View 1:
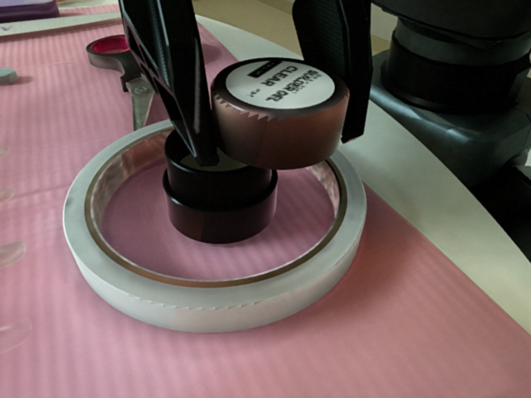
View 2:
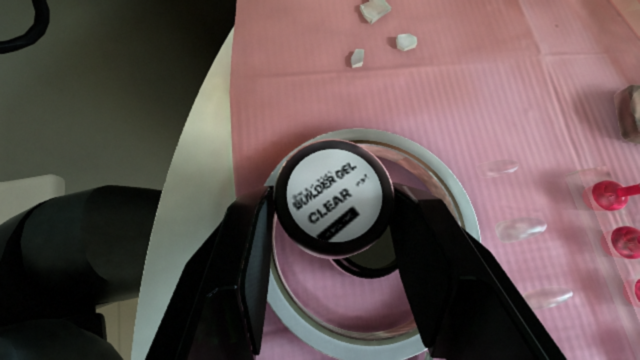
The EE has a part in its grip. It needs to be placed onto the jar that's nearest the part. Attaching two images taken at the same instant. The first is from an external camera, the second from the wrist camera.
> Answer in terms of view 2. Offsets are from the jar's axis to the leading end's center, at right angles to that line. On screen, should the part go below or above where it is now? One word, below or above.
below

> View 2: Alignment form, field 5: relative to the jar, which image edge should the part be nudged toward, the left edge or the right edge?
Right edge
